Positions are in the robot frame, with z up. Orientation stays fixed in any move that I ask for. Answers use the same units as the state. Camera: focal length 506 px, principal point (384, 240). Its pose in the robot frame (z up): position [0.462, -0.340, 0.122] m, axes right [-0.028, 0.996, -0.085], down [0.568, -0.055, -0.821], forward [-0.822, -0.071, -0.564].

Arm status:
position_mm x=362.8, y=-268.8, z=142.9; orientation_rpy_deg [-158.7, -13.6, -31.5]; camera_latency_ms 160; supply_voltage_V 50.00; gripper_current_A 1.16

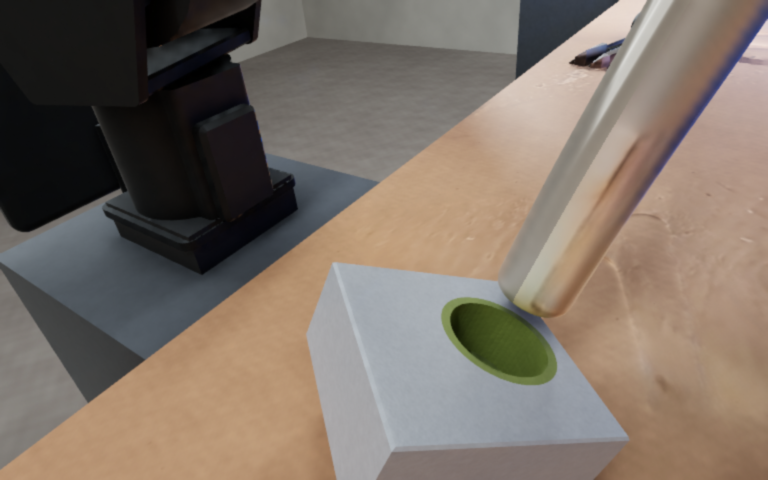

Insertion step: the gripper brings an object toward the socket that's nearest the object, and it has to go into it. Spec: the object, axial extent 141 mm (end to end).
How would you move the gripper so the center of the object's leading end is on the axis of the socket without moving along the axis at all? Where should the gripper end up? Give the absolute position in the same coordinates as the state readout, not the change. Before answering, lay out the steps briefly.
Now at x=362.8, y=-268.8, z=142.9
Move by x=11.2, y=-6.5, z=3.8
x: 362.8 + 11.2 = 374.0
y: -268.8 - 6.5 = -275.3
z: 142.9 + 3.8 = 146.7
Final answer: x=374.0, y=-275.3, z=146.7

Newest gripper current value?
1.16 A
